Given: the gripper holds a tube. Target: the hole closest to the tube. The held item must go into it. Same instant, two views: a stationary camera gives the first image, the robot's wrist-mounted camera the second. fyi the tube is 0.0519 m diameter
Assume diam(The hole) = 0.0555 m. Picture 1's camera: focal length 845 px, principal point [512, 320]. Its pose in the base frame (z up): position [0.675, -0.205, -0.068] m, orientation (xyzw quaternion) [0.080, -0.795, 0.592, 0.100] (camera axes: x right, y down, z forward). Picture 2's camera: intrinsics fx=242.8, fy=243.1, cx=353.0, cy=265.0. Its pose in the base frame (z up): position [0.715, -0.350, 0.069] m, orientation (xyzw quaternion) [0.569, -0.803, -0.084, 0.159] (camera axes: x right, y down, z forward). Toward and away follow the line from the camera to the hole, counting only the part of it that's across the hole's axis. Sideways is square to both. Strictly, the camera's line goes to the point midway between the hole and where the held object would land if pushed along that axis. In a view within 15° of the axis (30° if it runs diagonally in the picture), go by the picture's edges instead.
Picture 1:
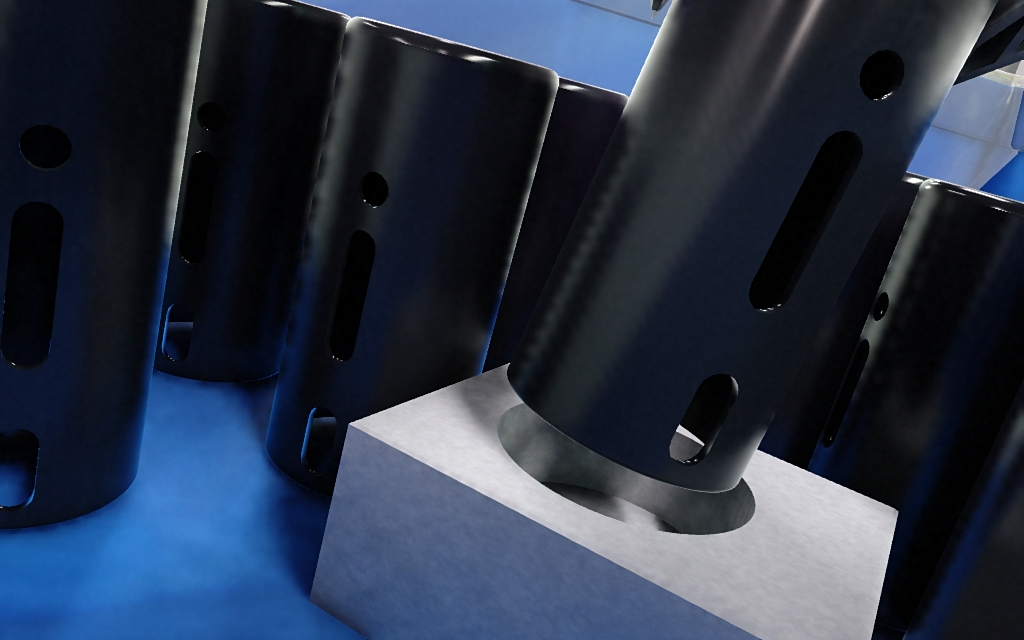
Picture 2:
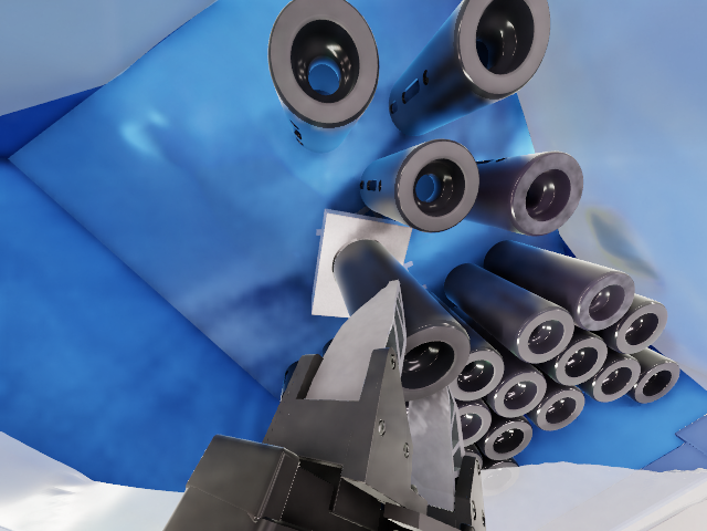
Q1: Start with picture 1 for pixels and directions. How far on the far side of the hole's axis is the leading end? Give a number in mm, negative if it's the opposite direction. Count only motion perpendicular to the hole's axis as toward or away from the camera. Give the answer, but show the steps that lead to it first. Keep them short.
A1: Picture 1: leading end at [620, 423], hole at [625, 458]
Picture 2: leading end at [362, 266], hole at [362, 267]
Let g be the gap along the axis, d the offset away from picture 1's camera, and s the offset to the right in picture 1
s ≈ -3.2 mm
In picture 1 it looks 6.6 mm out along the axis: 0.92 g + 0.39 d = 6.6
In picture 2 it looks 0.4 mm across the axis (right is positive): 0.9 d - 0.43 s = 0.4
Solving: g = 7.6 mm, d = -1.1 mm
Answer: -1.1
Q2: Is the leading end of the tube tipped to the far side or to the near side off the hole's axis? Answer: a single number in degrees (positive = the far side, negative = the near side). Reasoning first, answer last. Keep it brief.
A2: If it were straight, the tube would be seen about 69° from end-on
It's seen about 74° from end-on
Its back end leans 74 - 69 = 5° to the far side, so its leading end points to the near side
Answer: -5
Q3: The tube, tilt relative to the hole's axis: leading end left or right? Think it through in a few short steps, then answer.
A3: Leading end at [620, 423]
50 mm back along its center line: [730, 200]
If it were straight, that would be at [696, 188]
The difference has a component of 36.0 px right
At about 5.29 px/mm, that's 36.0 / 5.29 = 6.8 mm
Its back end leans asin(6.8 / 50) = 8° that way, so its leading end points left
Answer: left
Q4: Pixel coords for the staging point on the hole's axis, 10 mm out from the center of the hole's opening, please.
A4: [639, 416]
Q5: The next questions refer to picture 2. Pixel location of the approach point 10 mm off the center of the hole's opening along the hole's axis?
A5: [364, 270]
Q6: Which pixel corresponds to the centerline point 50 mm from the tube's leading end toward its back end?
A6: [381, 297]
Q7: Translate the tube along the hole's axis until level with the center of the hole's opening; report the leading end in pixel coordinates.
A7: [360, 264]
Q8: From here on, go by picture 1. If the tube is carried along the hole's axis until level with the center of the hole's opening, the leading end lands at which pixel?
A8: [610, 455]
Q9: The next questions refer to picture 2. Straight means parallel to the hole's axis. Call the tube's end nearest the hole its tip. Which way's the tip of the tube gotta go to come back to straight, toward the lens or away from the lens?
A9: Away
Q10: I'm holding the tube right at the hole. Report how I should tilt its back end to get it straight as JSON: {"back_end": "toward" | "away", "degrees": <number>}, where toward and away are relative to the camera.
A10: {"back_end": "toward", "degrees": 9}
